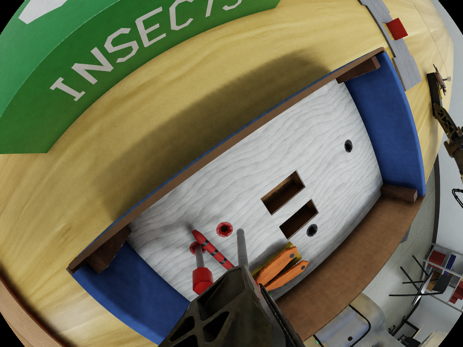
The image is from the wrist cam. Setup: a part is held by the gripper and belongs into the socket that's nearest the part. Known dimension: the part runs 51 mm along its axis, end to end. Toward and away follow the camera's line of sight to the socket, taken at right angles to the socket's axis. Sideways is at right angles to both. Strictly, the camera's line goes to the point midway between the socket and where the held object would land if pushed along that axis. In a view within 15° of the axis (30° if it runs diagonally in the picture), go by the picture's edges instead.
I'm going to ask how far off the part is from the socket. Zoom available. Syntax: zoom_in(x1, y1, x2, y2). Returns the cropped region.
zoom_in(190, 180, 290, 280)
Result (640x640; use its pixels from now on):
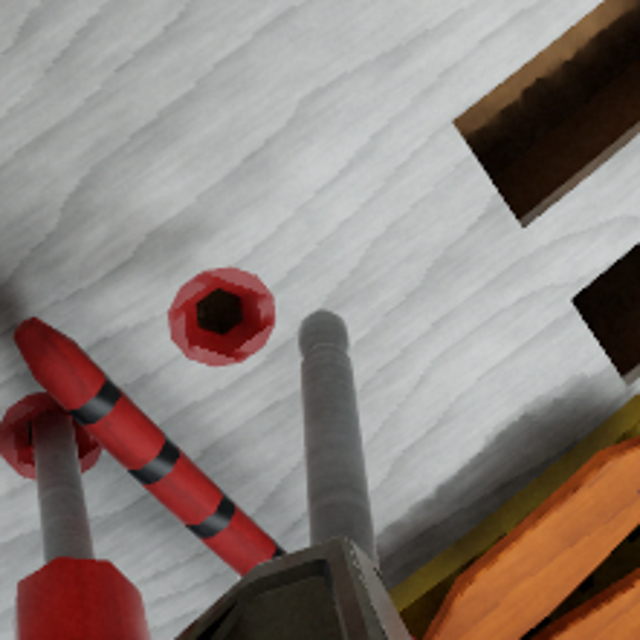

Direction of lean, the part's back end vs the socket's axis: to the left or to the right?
left

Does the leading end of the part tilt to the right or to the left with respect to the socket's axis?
right

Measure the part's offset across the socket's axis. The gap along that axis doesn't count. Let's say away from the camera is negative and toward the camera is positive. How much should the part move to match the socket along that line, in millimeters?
-1.8 mm

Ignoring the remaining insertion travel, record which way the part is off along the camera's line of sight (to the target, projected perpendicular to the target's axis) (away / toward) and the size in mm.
Toward, 1.8 mm

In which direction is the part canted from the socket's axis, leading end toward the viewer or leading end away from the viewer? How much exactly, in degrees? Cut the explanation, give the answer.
1° toward
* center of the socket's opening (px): (222, 317)
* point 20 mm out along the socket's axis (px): (270, 413)
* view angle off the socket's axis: 25°
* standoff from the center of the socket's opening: 13.2 mm
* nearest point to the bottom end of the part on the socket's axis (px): (252, 377)
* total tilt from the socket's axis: 15°
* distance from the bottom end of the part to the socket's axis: 7.7 mm
